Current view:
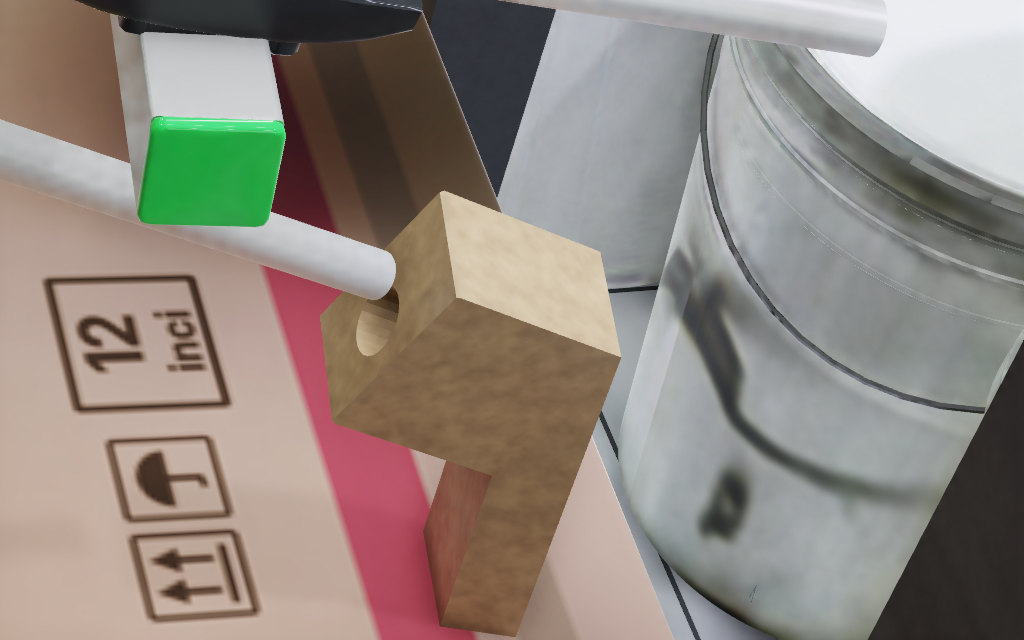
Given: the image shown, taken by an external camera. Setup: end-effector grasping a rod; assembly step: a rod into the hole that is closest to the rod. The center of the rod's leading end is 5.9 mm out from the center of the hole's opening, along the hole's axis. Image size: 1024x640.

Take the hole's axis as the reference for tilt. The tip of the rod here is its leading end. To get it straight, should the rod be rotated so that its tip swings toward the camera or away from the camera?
Toward the camera
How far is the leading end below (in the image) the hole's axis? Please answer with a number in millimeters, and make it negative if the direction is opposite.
-6
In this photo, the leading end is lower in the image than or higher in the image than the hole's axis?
Higher
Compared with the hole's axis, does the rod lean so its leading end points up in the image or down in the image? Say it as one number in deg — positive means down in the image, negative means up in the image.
-1
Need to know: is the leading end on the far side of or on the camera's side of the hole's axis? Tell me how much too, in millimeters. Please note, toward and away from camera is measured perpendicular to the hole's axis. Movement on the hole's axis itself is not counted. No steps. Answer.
Camera's side, 6 mm
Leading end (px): (377, 275)
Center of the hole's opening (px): (377, 320)
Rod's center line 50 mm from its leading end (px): (105, 184)
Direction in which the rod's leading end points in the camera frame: [0.67, 0.22, 0.70]
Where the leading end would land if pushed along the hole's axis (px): (411, 287)
